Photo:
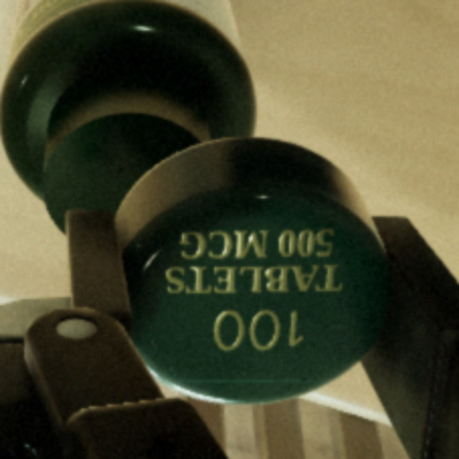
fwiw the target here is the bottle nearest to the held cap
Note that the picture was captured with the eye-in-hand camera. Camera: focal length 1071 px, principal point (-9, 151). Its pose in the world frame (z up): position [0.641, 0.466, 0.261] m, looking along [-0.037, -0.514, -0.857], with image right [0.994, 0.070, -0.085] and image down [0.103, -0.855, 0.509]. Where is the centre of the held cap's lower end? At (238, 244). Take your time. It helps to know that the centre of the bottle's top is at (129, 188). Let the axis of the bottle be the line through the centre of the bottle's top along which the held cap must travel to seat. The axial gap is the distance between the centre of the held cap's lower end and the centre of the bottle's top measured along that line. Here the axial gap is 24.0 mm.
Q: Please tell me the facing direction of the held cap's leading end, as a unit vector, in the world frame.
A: [-0.01, 0.01, -1.00]
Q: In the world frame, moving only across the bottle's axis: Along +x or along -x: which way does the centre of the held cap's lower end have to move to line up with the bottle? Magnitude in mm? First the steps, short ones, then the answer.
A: Move right ≈ -16.4 mm, along [0.97, 0.25, 0.00]
Move farther from the camera ≈ 3.1 mm, along [0.25, -0.97, 0.00]
x: -16.4 × 0.97 + 3.1 × 0.25 = -15.1 mm
=> -x, 15.1 mm
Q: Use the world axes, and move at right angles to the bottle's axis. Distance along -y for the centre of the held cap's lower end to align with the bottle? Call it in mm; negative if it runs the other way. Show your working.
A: Move right ≈ -16.4 mm, along [0.97, 0.25, 0.00]
Move farther from the camera ≈ 3.1 mm, along [0.25, -0.97, 0.00]
y: -16.4 × 0.25 + 3.1 × -0.97 = -7.1 mm
=> 7.1
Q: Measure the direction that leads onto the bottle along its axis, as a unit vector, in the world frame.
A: [0.00, 0.00, -1.00]
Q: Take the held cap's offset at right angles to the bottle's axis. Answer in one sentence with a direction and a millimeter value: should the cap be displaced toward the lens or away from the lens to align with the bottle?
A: It should be displaced 3.1 mm away from the lens.
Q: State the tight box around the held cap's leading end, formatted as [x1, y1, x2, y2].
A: [109, 134, 370, 342]
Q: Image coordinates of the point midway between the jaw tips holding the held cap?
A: (229, 266)
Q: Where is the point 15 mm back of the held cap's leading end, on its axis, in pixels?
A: (250, 307)
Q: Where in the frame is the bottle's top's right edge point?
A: (218, 179)
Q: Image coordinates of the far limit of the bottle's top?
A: (139, 259)
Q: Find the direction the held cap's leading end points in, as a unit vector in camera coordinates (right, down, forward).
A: [0.08, -0.52, 0.85]
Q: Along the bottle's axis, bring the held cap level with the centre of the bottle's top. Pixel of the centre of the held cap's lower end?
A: (222, 163)
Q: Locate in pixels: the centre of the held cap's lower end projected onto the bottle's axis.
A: (133, 271)
